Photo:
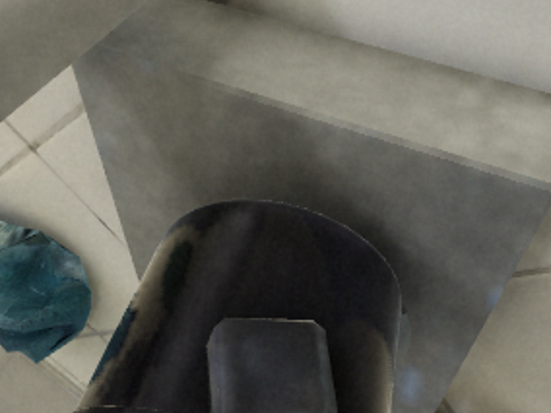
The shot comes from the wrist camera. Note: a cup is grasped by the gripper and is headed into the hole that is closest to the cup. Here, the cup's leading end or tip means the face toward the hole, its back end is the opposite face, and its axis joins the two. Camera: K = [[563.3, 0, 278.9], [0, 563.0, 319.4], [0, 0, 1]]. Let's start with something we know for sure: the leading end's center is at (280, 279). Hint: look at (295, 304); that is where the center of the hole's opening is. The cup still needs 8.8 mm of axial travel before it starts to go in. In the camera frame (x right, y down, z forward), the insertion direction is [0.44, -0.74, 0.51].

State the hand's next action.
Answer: Tilt the cup's back end 13° left, pivoting on its leading end. Move the cup 8 mm right and 21 mm away from the camera. Then slide it straight in.
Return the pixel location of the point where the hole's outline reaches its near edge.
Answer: (337, 237)
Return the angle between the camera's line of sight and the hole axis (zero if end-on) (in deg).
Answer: 57°
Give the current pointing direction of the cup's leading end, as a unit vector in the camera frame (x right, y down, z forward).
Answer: [0.24, -0.83, 0.50]
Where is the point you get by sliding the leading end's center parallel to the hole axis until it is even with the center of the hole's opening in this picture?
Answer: (293, 259)
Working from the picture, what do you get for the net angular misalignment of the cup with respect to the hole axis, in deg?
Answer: 13°
